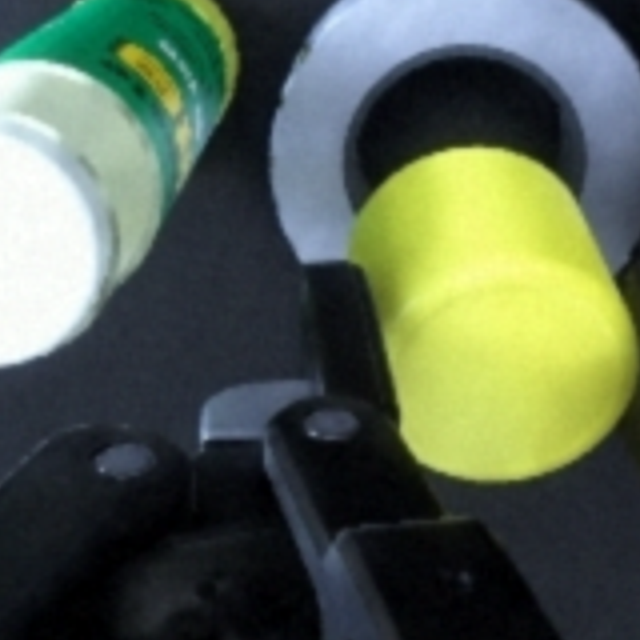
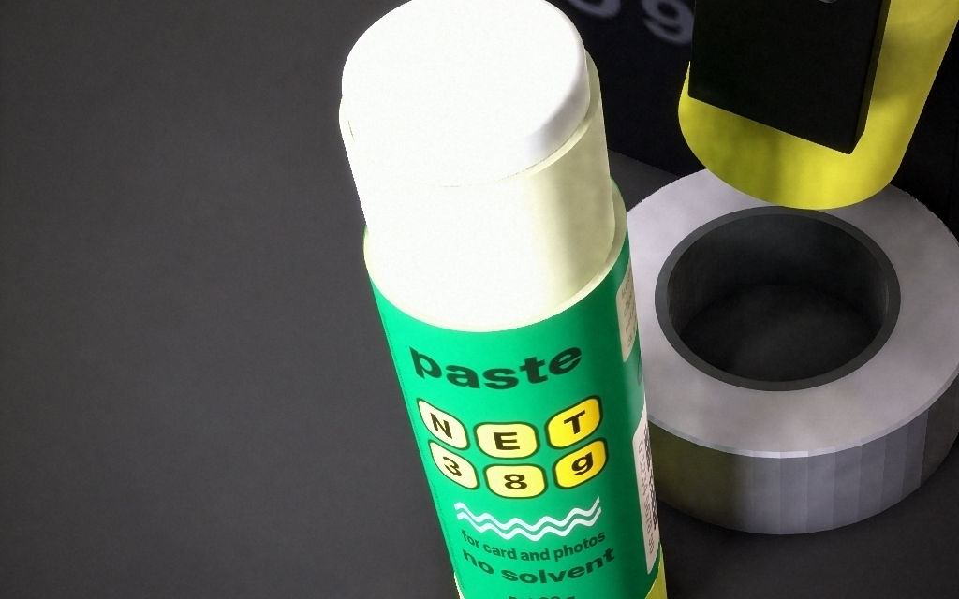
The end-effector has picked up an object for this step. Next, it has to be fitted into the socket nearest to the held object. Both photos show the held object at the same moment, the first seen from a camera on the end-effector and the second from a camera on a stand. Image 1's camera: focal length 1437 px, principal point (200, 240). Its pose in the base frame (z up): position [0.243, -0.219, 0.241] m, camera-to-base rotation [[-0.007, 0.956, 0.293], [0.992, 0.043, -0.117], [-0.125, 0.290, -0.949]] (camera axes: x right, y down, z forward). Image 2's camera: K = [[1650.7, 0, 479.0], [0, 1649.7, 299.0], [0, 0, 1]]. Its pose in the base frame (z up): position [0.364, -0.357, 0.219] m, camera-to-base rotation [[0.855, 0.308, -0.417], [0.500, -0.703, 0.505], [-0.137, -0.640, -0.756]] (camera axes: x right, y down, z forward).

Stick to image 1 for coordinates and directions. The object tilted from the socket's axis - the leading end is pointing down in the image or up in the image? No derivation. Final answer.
Up

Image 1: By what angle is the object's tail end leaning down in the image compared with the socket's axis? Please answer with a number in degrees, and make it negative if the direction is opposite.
+12

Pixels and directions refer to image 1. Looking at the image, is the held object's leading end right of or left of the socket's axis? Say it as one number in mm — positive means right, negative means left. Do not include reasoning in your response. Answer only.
-1.3

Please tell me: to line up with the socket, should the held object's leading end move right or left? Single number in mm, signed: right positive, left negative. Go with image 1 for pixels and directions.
+1.3

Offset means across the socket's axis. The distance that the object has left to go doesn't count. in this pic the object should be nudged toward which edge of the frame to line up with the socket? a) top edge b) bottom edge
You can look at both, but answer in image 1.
a

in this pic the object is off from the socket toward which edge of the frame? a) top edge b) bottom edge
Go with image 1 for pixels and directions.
b
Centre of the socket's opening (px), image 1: (463, 163)
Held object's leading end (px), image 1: (466, 253)
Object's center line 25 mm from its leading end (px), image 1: (499, 359)
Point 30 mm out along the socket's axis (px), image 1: (474, 217)
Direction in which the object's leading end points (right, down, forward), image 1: [0.01, -0.48, 0.88]
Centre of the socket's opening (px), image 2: (776, 294)
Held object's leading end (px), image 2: (790, 127)
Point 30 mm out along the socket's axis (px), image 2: (775, 156)
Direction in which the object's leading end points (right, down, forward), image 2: [-0.10, 0.64, 0.76]
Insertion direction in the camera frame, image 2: [0.14, 0.64, 0.76]
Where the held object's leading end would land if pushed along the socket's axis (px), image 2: (789, 305)
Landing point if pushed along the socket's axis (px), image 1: (453, 180)
